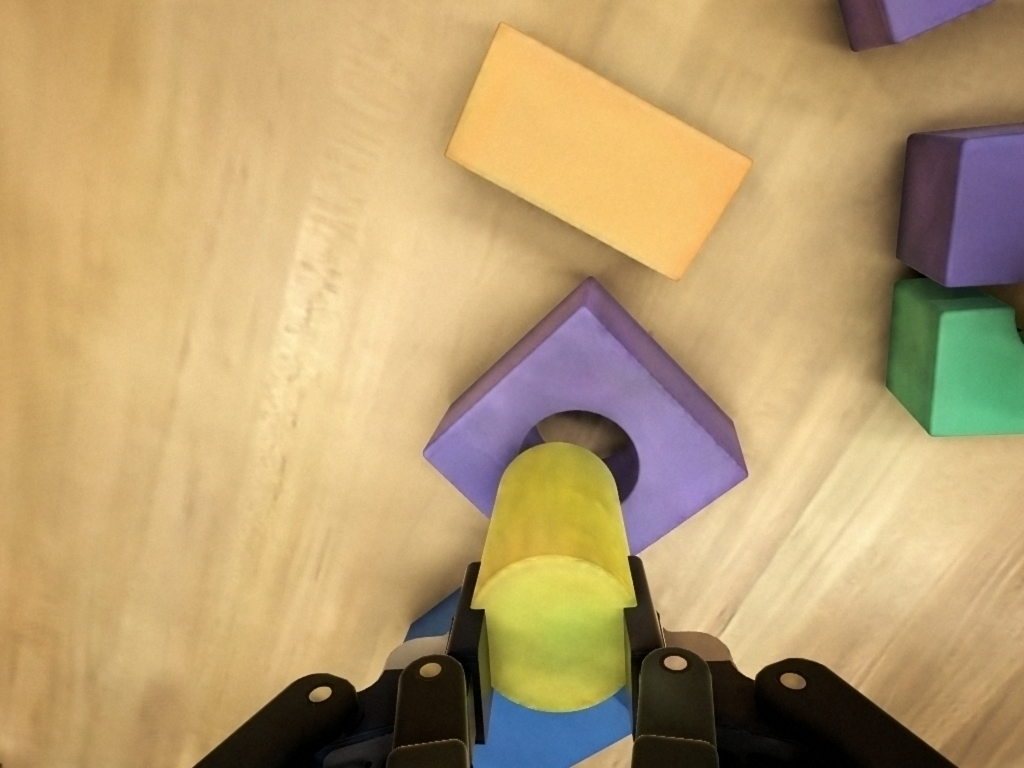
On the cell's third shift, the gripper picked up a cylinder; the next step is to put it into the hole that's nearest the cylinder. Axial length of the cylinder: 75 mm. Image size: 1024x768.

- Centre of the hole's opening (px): [577, 465]
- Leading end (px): [557, 498]
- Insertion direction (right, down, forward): [0.17, -0.37, 0.91]
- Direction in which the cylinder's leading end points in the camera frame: [0.07, -0.24, 0.97]
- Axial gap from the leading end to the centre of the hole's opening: 7 mm
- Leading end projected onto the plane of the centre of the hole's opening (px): [559, 486]
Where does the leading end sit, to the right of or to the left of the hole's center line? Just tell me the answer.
Left
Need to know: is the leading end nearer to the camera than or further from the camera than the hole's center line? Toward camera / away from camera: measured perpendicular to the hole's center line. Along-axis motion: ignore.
Further
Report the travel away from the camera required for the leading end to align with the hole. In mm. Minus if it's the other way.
-9
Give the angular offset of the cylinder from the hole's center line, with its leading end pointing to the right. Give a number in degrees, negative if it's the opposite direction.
-4.4
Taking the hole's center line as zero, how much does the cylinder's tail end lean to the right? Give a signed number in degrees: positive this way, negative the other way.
+4.4
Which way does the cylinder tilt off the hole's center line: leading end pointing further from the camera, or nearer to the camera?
Further
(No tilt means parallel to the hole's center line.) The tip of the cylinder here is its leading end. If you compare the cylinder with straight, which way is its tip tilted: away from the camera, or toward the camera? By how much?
Away from the camera, 8.9 degrees
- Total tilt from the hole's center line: 10.0°
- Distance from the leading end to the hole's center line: 10 mm
